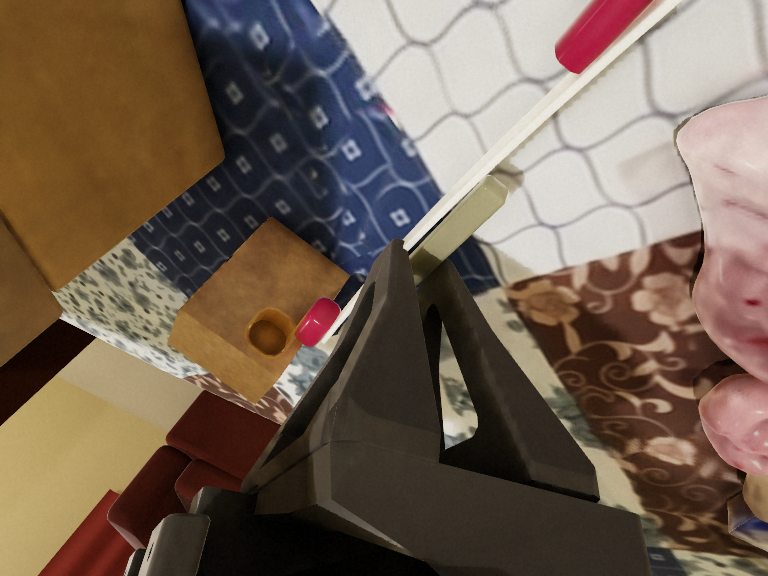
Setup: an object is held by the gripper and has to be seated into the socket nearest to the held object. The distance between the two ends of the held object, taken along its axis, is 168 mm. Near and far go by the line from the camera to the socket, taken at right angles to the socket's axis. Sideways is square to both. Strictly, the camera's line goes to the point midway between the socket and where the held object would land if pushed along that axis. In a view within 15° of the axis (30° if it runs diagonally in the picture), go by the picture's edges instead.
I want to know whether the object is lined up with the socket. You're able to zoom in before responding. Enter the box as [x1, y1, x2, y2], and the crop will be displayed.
[220, 230, 430, 440]
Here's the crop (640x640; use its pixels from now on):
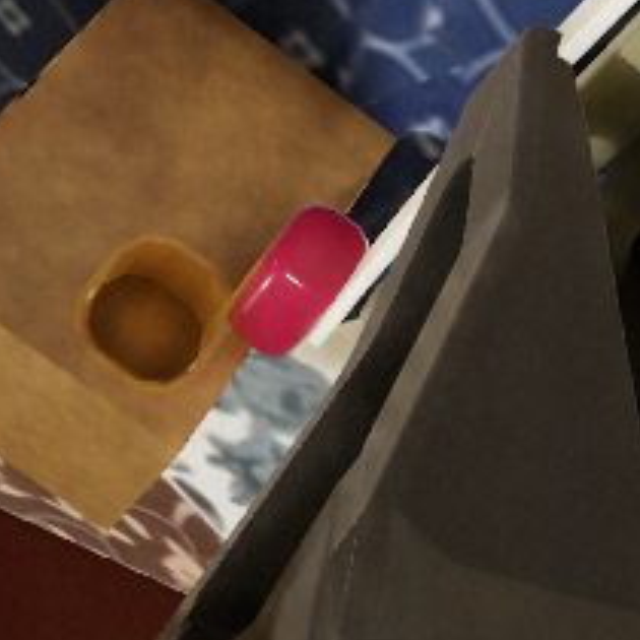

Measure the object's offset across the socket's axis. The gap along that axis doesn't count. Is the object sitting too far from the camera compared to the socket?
Yes

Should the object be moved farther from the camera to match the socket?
No

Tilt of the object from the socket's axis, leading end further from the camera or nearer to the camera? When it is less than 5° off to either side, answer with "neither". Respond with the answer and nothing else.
neither

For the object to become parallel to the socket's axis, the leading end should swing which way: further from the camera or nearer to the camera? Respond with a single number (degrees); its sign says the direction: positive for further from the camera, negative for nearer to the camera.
1
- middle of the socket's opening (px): [156, 311]
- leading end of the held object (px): [270, 312]

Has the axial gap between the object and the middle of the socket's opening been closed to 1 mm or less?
yes
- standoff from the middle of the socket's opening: 0.5 mm
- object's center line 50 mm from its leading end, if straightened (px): [424, 137]
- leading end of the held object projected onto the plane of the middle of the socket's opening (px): [268, 313]
